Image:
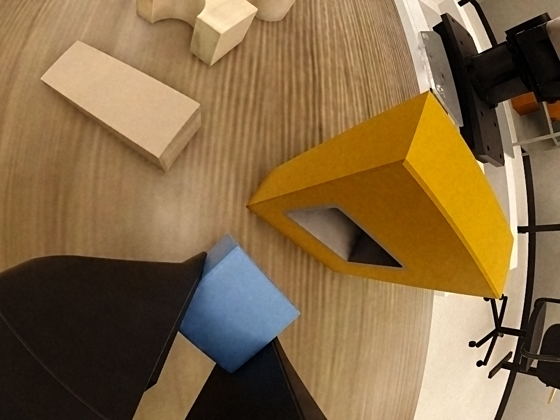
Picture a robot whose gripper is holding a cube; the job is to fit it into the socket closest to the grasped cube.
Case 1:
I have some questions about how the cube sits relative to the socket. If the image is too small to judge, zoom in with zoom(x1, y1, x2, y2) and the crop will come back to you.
zoom(130, 90, 460, 420)
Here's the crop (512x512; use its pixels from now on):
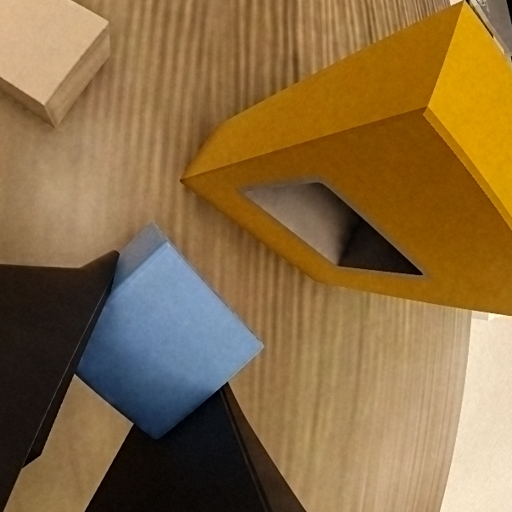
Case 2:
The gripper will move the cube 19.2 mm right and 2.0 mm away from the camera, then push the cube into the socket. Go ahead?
No. Swing the cube's tail end 17 deg right and 3 deg toward the camera, pivoting on its leading end. Then make that move, and guide it straight in.
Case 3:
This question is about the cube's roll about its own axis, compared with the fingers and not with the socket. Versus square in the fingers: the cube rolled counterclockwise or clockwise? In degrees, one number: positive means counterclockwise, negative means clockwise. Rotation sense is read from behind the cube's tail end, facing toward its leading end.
-1
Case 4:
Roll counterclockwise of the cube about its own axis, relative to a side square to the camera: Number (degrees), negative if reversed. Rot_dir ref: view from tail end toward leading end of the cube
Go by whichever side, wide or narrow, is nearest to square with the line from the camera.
-19
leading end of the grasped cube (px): (204, 279)
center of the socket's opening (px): (330, 233)
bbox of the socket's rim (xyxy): [241, 180, 426, 277]
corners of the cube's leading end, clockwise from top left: (152, 220), (229, 306), (268, 349), (166, 239)
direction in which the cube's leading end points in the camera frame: [0.74, -0.65, 0.19]
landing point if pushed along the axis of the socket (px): (259, 189)
